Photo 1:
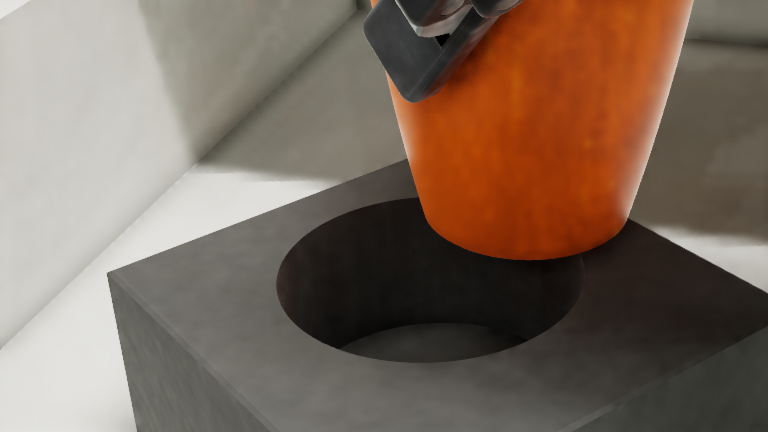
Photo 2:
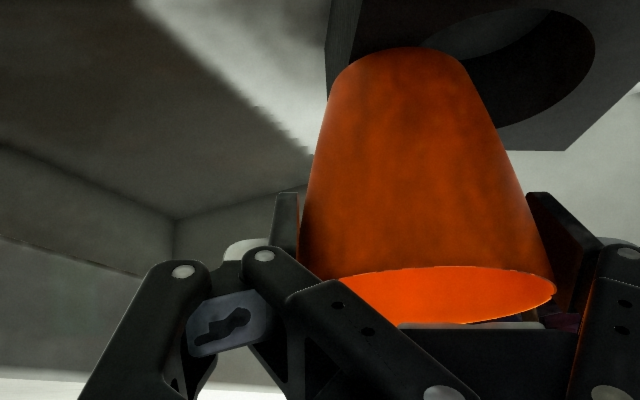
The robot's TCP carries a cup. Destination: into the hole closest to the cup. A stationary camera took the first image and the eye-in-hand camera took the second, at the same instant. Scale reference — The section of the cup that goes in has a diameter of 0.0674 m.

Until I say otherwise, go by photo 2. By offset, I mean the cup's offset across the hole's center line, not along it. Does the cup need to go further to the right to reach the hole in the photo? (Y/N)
Y
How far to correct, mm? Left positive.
-32 mm
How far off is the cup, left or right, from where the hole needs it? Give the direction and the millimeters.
32 mm left
